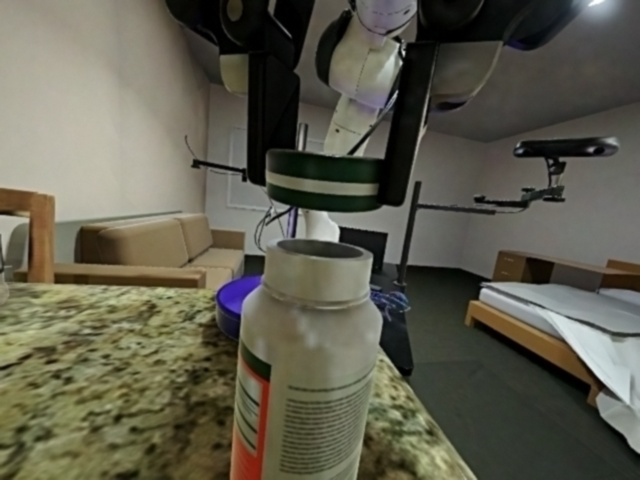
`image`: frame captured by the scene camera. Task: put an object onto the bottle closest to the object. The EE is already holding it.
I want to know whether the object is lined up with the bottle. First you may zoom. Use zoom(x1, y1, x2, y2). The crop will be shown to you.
zoom(180, 130, 410, 360)
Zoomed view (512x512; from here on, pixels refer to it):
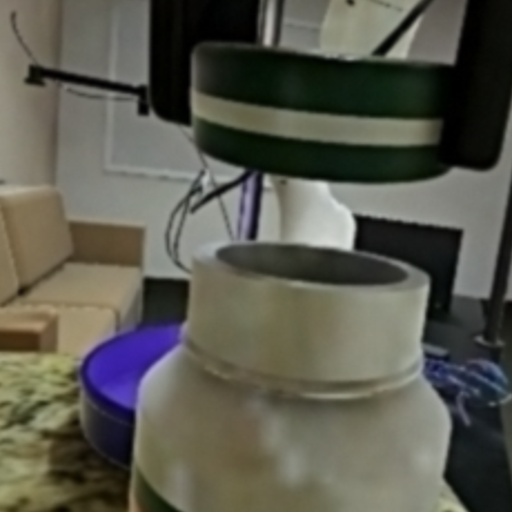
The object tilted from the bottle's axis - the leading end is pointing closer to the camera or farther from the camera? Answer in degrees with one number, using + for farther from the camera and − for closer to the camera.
14
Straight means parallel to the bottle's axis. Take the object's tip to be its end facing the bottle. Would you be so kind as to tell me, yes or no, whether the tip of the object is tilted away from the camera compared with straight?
Yes
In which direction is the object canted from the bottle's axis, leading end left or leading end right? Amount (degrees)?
Right, 1 deg
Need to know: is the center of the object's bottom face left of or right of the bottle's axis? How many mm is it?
Left, 0.4 mm
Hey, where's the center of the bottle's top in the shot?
(312, 261)
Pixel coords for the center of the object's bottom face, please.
(322, 149)
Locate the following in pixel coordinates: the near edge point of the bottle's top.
(309, 288)
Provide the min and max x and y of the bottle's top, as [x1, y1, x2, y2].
[194, 240, 431, 292]
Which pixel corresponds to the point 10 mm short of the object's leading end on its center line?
(329, 82)
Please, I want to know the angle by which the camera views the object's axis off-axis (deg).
79 deg
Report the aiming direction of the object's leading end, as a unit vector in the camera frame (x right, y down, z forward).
[-0.09, 0.92, 0.38]
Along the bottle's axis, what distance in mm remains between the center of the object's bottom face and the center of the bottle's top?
17.8 mm
